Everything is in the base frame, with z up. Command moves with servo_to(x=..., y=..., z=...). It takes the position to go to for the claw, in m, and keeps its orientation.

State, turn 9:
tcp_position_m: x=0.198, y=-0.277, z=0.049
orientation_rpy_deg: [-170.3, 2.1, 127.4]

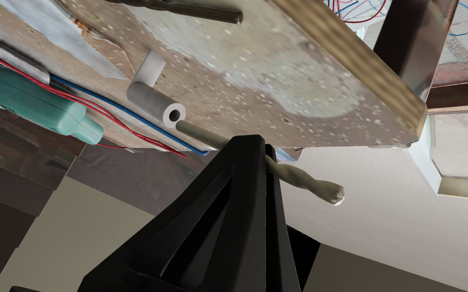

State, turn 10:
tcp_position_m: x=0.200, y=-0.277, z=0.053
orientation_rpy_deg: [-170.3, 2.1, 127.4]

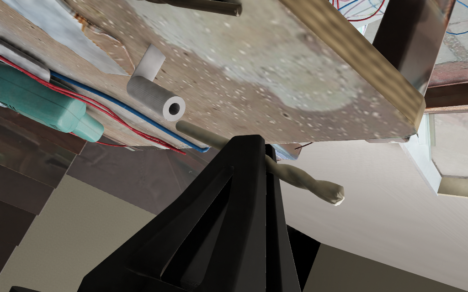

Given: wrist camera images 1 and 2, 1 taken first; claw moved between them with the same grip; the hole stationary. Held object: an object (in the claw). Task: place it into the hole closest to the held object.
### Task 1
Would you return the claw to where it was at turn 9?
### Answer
servo_to(x=0.198, y=-0.277, z=0.049)
